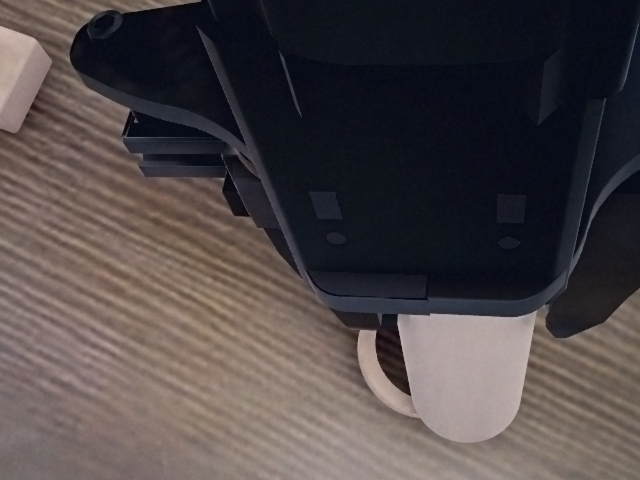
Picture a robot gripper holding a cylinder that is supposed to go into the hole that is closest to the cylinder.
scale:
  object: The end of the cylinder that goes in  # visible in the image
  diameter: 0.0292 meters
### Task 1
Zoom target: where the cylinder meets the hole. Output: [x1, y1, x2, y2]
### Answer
[280, 180, 580, 480]
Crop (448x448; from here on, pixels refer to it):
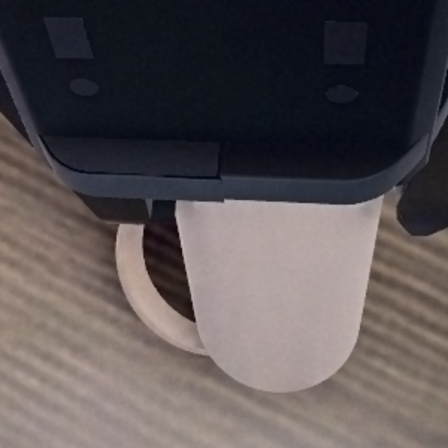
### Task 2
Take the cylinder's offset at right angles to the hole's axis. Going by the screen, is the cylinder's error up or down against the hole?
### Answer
The error is down on the screen.
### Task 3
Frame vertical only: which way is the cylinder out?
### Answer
Toward the bottom
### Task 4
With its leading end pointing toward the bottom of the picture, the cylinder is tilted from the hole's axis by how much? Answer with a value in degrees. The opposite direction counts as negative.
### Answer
16
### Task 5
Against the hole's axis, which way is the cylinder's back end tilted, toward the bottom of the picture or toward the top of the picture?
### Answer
Up
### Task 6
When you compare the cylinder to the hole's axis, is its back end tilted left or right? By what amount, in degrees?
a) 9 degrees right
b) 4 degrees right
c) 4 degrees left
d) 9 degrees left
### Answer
d
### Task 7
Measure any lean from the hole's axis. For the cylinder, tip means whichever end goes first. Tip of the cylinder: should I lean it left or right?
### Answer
Left.
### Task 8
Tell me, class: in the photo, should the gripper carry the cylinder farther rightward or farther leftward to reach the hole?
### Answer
It should carry it farther leftward.
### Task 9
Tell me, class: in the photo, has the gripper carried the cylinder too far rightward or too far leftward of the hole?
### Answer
It has carried it too far rightward.
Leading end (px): (276, 312)
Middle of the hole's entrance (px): (226, 244)
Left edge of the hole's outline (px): (141, 244)
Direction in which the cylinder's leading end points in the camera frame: [0.17, 0.51, 0.85]
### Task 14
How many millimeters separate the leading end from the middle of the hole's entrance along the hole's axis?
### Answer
Unclear when looking along the axis: probably 1 to 24 mm. A side view would help.
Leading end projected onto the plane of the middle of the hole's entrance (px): (271, 314)
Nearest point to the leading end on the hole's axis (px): (230, 240)
